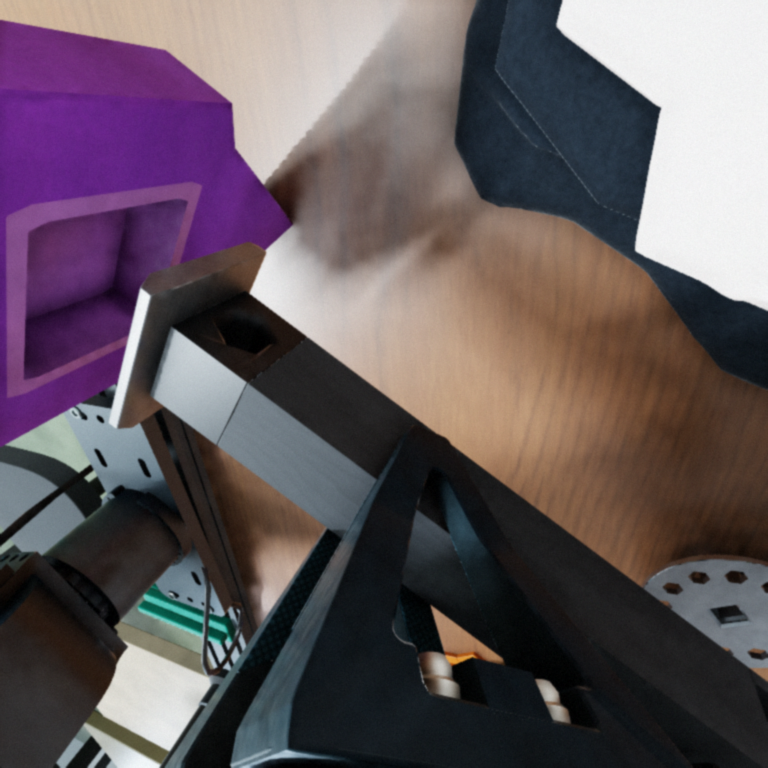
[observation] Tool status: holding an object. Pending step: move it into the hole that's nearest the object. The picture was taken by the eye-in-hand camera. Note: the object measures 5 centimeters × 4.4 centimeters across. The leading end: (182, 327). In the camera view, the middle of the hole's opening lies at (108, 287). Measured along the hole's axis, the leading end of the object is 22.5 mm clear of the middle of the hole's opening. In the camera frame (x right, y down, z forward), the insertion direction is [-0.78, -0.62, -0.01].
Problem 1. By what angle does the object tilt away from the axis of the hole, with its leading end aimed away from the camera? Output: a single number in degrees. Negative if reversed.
0.6
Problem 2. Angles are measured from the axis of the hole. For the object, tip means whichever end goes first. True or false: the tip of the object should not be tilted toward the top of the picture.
False
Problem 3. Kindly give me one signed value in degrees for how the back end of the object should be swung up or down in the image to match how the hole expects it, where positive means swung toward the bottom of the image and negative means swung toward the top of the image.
+1.6°
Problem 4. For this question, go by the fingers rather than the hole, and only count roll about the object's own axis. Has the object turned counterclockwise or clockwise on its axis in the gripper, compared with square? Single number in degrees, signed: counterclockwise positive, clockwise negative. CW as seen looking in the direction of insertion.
-2.1
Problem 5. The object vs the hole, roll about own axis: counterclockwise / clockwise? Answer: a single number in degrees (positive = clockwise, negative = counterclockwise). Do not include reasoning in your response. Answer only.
2.1
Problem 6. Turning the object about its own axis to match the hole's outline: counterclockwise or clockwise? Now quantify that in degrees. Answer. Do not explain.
2.1 degrees counterclockwise
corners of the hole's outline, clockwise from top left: (28, 225), (189, 196), (154, 323), (23, 383)
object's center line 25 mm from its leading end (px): (253, 381)
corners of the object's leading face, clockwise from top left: (136, 276), (256, 238), (209, 357), (103, 422)
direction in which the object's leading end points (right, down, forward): [-0.80, -0.60, -0.01]
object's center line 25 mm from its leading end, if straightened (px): (251, 383)
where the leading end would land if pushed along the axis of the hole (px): (118, 277)
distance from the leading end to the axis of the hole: 4 mm
